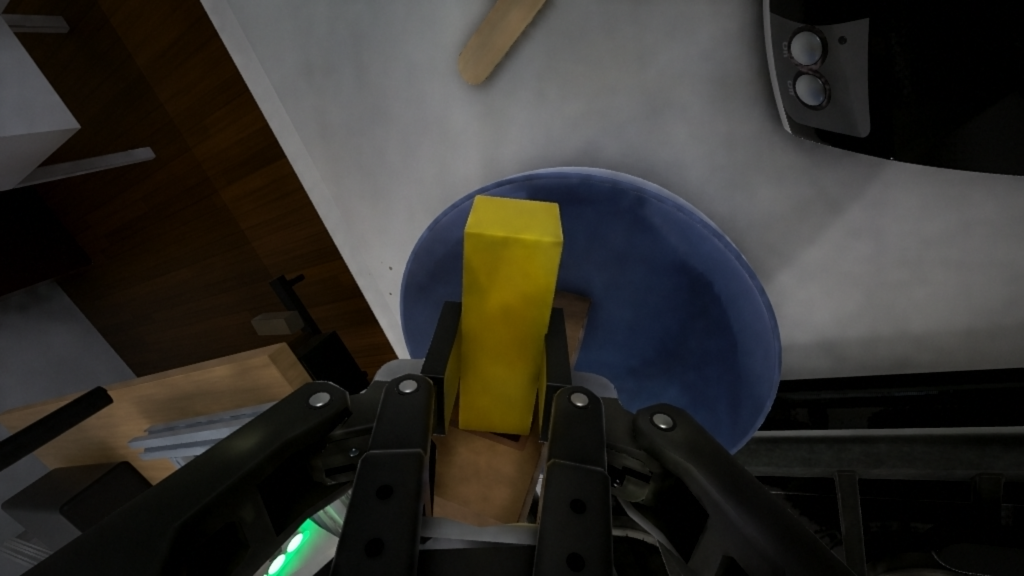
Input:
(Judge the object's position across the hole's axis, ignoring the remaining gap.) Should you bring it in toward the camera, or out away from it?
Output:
Out away from it

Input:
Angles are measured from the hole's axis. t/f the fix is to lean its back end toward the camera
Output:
false

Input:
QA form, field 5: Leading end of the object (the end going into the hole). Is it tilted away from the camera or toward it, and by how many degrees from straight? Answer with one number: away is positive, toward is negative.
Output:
2°

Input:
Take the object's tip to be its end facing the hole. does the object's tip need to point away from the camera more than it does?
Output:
no

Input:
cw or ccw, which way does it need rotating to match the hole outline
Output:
cw

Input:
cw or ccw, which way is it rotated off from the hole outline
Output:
ccw

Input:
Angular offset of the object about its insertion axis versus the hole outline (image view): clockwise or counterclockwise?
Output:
counterclockwise
